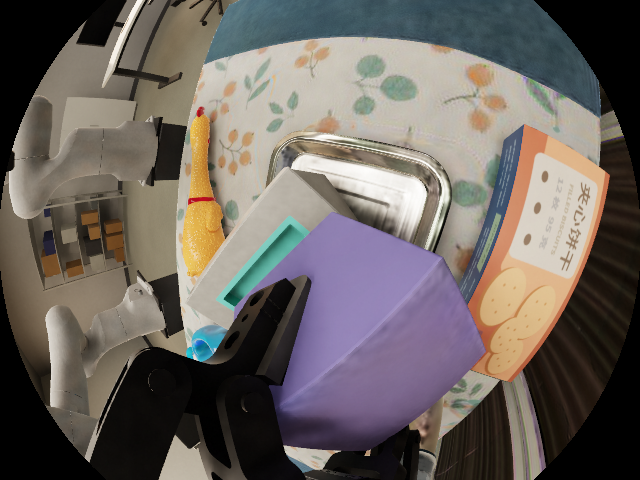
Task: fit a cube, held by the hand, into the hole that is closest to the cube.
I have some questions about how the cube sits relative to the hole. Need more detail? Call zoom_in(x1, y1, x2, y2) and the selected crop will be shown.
zoom_in(140, 130, 490, 480)
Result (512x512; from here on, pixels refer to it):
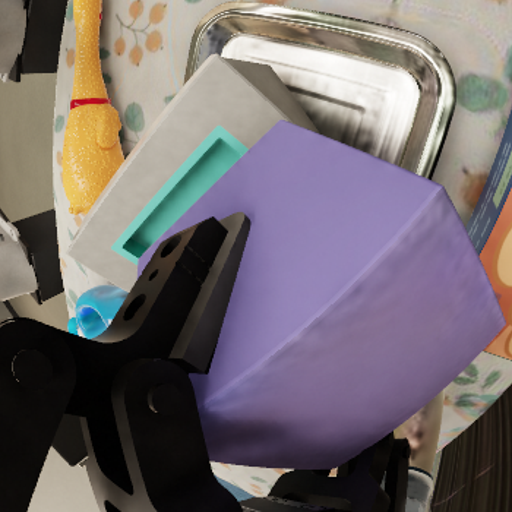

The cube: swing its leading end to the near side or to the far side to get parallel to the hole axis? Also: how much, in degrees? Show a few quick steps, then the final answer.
Leading end at (273, 247)
50 mm back along its center line: (337, 339)
If it were straight, that would be at (325, 347)
The difference has a component of 2.6 px to the near side
At about 2.14 px/mm, that's 2.6 / 2.14 = 1.2 mm
Its back end leans asin(1.2 / 50) = 1° that way, so its leading end points to the far side
Final answer: 1° to the near side

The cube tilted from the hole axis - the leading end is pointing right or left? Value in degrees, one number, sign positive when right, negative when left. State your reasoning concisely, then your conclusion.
Leading end at (273, 247)
50 mm back along its center line: (337, 339)
If it were straight, that would be at (325, 347)
The difference has a component of 14.1 px right
At about 3.96 px/mm, that's 14.1 / 3.96 = 3.6 mm
Its back end leans asin(3.6 / 50) = 4° that way, so its leading end points left
Final answer: -4

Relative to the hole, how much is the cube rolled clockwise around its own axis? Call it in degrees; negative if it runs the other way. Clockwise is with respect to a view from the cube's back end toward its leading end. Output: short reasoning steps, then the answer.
Across its leading end, its midline runs from (212, 307) to (337, 180)
Matched to the hole, that would run from (217, 309) to (333, 176)
So it's rolled about 4° clockwise
Final answer: 4

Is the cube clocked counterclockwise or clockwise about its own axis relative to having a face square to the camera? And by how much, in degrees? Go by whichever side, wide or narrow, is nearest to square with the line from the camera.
15° counterclockwise

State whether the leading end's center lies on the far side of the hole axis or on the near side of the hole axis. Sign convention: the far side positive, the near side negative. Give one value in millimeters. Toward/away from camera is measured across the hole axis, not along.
-9.1

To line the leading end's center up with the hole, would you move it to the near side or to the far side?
far side
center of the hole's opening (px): (226, 237)
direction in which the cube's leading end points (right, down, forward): [-0.30, -0.25, 0.92]
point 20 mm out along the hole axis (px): (233, 261)
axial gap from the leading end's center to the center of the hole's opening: 33.1 mm
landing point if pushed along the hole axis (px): (254, 209)
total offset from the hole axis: 19.3 mm
